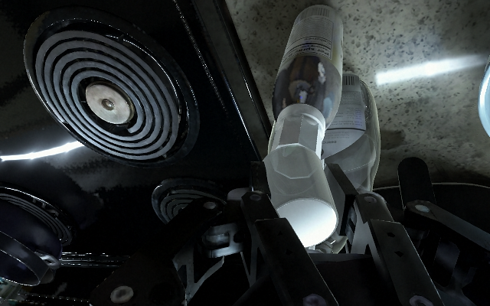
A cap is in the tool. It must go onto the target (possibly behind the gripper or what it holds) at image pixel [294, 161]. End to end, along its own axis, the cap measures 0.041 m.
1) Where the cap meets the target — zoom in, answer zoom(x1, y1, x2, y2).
zoom(220, 110, 370, 260)
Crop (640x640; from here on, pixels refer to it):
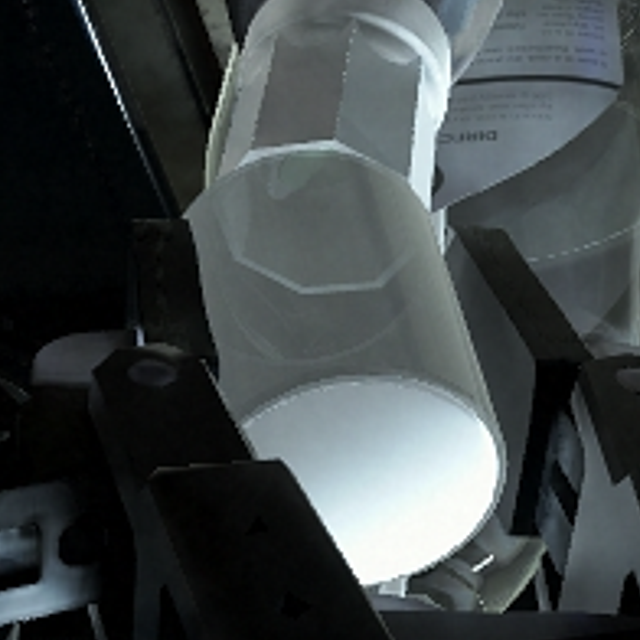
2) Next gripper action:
Swing the cap's tail end 14° left and 10° away from the camera, pivoting on its leading end. Then guide it straight on.
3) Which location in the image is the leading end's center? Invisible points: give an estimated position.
(301, 263)
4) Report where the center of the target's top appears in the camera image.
(317, 220)
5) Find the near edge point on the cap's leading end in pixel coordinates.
(314, 149)
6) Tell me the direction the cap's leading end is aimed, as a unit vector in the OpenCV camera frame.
[-0.02, -0.55, 0.84]
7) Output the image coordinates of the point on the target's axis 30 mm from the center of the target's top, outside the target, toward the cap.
(288, 386)
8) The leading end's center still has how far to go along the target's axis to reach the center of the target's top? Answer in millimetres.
10.0 mm
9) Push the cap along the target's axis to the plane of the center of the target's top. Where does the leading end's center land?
(310, 212)
